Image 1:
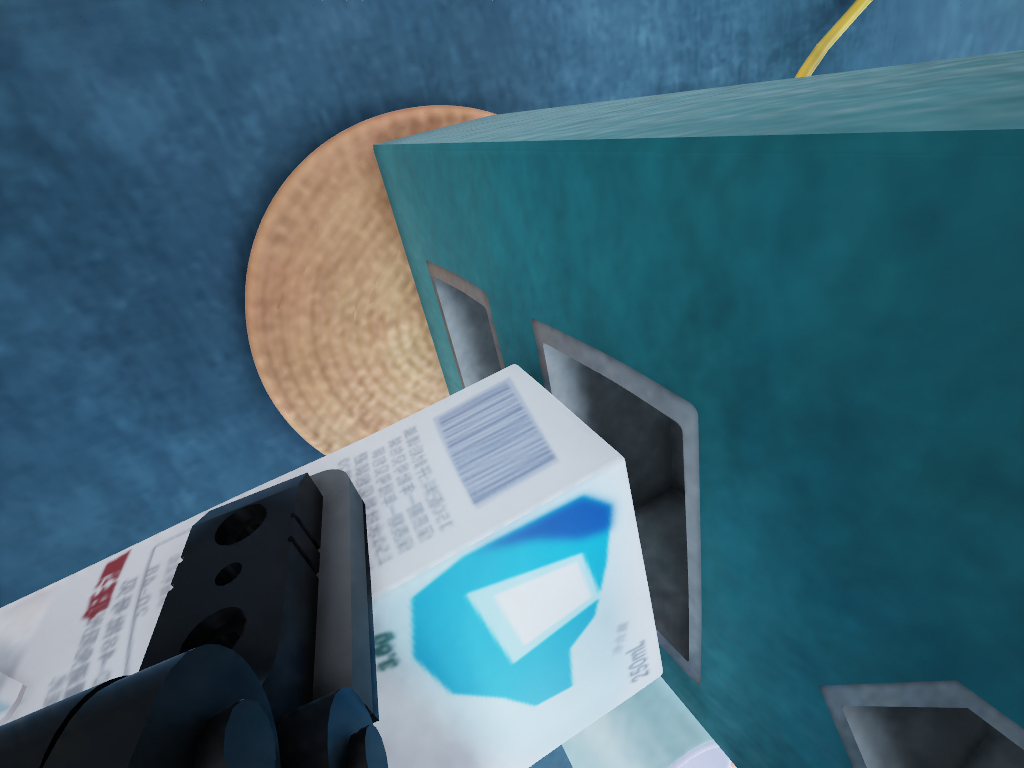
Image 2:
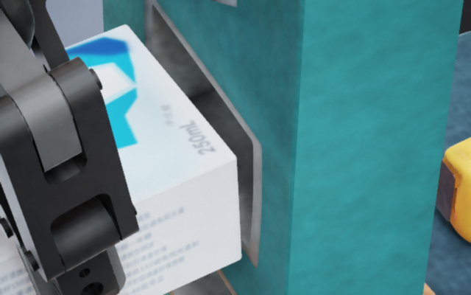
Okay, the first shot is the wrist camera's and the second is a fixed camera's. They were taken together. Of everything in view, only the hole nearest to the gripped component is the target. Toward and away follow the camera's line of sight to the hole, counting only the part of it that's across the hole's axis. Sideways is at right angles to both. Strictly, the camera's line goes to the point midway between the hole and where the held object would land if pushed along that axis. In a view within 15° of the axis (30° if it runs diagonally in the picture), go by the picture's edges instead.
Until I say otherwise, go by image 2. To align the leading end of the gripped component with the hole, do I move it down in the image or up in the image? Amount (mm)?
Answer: up, 2 mm

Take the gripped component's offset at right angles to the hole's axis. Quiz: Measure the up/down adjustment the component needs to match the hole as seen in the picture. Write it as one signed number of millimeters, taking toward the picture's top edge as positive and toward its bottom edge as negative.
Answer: +2 mm

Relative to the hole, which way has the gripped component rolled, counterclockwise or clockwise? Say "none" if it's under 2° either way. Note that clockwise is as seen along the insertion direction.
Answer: none
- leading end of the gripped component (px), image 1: (591, 518)
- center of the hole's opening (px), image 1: (616, 503)
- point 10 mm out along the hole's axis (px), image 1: (577, 526)
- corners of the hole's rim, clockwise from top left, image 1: (541, 338), (685, 424), (689, 666), (579, 544)
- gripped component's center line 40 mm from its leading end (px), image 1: (420, 617)
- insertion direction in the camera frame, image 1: [0.86, -0.39, 0.32]
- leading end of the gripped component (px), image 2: (184, 138)
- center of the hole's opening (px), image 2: (200, 124)
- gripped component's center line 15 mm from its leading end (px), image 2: (136, 158)
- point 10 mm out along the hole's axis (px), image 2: (167, 135)
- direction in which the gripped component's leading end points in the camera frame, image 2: [0.87, -0.37, 0.33]
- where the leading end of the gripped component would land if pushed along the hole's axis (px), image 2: (203, 132)
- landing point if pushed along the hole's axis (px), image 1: (612, 505)

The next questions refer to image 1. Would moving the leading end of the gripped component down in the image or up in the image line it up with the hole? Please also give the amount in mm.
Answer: 0 mm

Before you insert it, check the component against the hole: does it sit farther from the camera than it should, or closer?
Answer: Farther

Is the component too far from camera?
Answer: Yes
